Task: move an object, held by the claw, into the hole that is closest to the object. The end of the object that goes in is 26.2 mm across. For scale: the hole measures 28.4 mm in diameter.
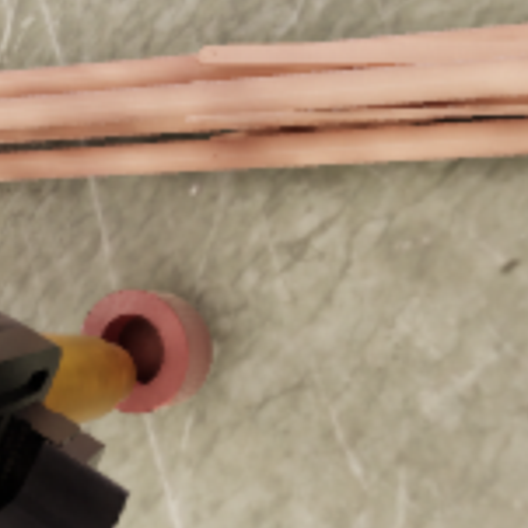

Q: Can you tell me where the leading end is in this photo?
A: (109, 373)
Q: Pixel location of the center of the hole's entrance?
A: (130, 350)
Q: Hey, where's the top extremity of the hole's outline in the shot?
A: (126, 313)
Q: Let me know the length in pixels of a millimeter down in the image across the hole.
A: 2.6
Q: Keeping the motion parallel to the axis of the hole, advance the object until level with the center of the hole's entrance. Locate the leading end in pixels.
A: (110, 373)
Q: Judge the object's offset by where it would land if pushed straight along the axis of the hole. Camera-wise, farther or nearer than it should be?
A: Farther
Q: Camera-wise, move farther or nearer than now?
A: Nearer
